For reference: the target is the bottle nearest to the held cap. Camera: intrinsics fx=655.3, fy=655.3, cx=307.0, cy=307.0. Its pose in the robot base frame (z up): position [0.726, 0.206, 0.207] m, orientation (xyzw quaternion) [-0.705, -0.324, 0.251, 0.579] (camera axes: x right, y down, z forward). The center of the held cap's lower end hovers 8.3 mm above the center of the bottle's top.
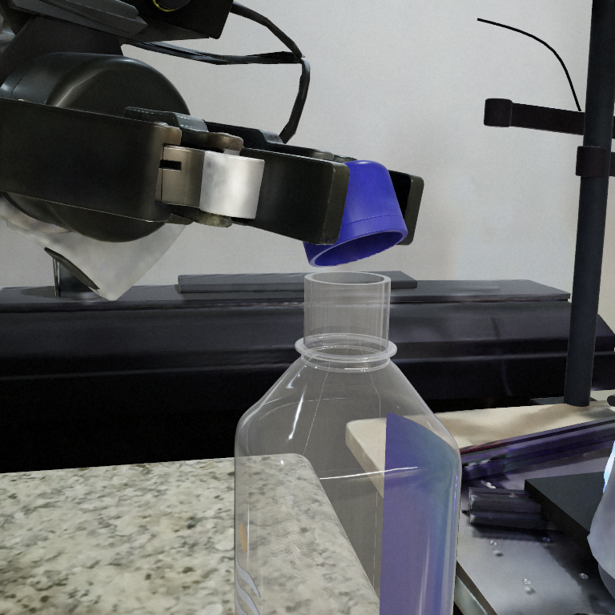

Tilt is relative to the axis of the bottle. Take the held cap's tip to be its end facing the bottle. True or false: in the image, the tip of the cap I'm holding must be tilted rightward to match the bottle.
False
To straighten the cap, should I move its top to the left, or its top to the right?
Top to the right
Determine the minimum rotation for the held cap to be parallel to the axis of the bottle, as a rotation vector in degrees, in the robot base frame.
[1, 27, 0]
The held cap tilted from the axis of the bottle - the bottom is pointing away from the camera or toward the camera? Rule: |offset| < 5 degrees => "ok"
toward
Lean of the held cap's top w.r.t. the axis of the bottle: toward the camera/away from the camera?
away
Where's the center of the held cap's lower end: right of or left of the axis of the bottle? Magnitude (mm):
right, 2.9 mm
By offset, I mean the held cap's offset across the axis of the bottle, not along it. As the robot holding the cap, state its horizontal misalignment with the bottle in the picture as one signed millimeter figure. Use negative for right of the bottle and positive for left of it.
-2.9 mm
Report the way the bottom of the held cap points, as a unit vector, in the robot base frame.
[0.46, -0.01, -0.89]
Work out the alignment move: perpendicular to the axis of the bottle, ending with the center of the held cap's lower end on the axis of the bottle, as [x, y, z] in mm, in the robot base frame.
[-2.0, -2.0, 0.0]
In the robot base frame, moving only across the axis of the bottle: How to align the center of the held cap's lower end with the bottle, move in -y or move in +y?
-y
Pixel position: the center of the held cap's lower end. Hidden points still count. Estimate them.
[358, 249]
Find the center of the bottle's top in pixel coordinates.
[347, 277]
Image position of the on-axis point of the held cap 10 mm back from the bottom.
[348, 217]
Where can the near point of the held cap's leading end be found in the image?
[353, 238]
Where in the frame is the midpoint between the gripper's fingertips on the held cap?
[378, 209]
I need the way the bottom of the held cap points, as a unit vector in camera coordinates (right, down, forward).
[0.28, 0.95, -0.16]
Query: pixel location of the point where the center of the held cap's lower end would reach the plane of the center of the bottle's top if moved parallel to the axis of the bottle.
[357, 277]
